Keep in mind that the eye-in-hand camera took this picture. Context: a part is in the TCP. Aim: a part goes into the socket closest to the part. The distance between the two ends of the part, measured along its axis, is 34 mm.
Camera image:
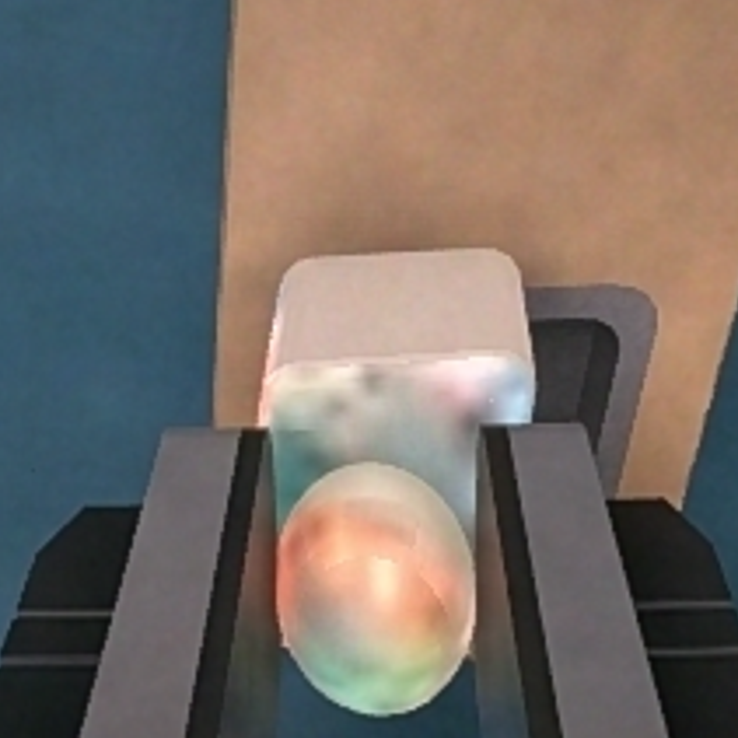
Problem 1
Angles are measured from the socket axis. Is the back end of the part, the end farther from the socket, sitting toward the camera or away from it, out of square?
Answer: Toward the camera
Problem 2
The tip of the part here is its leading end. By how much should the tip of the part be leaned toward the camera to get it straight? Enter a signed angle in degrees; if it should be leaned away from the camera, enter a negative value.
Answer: 4°
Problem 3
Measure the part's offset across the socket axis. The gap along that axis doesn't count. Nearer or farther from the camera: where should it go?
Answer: farther
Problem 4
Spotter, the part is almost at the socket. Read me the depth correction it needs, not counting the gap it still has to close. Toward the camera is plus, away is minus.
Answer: -11 mm
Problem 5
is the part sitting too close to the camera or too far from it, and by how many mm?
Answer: too close to the camera, 11 mm
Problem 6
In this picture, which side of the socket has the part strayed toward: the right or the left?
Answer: It has strayed toward the left.
